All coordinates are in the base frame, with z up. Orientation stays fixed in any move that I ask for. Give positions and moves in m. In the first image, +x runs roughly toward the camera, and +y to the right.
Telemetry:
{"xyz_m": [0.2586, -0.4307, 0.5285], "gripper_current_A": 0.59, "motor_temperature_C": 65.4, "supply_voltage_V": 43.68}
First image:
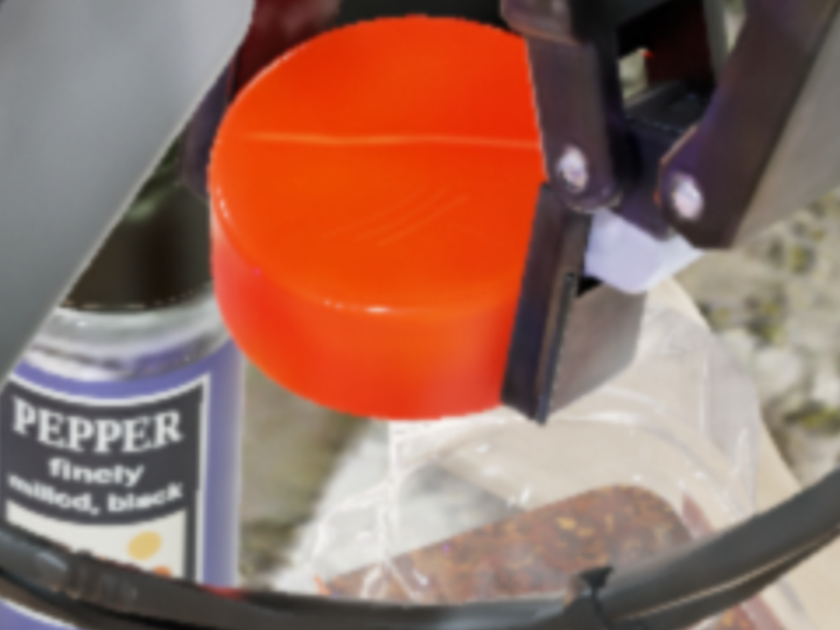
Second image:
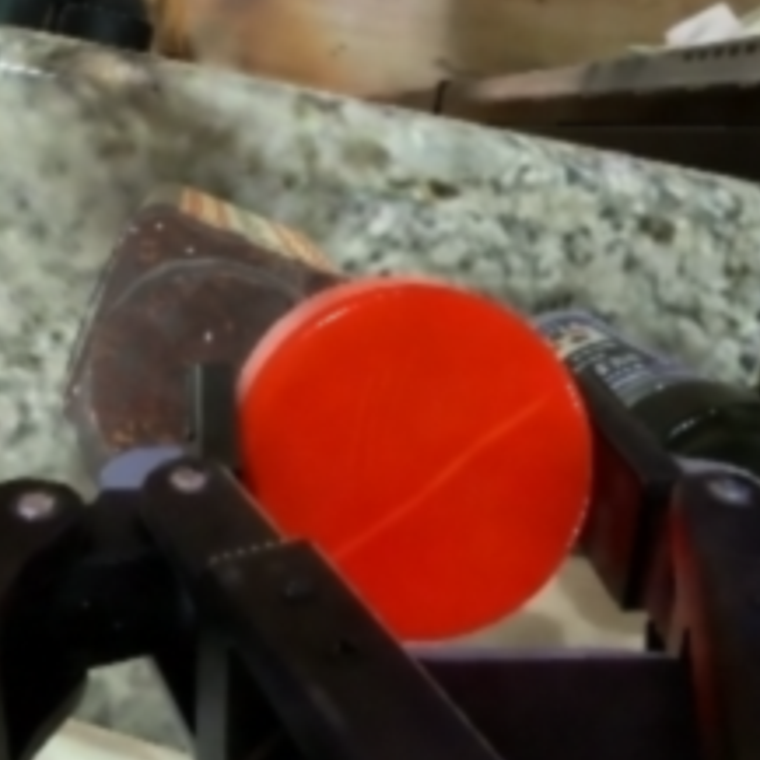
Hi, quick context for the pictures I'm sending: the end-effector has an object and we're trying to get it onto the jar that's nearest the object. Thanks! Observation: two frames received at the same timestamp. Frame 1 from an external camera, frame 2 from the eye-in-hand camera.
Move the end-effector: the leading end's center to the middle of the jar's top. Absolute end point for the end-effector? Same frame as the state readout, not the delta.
[0.2801, -0.4098, 0.5226]
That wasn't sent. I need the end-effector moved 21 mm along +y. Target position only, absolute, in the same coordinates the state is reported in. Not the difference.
[0.2586, -0.4097, 0.5285]
